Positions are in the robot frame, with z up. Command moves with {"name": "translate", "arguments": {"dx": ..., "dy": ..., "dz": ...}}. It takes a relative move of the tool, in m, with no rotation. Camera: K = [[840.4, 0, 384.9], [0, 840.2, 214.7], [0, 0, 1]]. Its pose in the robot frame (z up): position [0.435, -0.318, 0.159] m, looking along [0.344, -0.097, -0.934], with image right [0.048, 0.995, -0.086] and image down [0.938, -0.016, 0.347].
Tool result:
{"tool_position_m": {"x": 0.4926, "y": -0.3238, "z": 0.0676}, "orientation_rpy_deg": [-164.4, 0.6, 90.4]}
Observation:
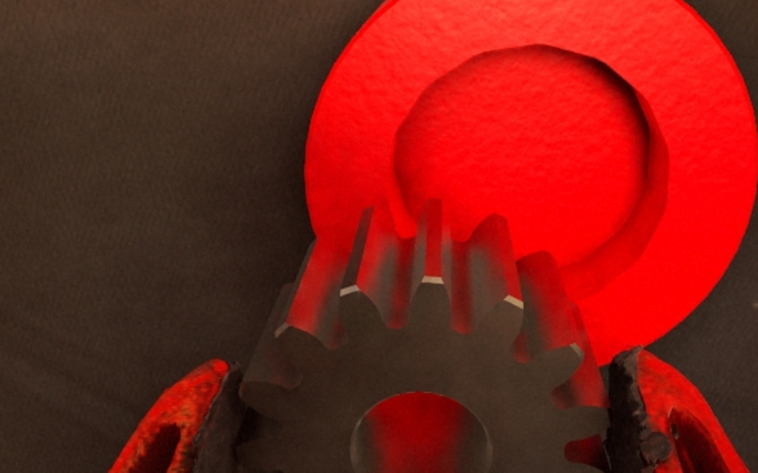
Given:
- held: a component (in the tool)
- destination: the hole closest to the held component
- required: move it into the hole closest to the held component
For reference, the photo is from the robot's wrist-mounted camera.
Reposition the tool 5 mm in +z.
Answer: {"name": "translate", "arguments": {"dx": 0.0000, "dy": 0.0000, "dz": 0.0050}}

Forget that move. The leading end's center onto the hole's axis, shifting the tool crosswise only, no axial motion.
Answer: {"name": "translate", "arguments": {"dx": -0.0136, "dy": 0.0155, "dz": 0.0000}}

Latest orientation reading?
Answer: [-164.4, 0.6, 90.4]
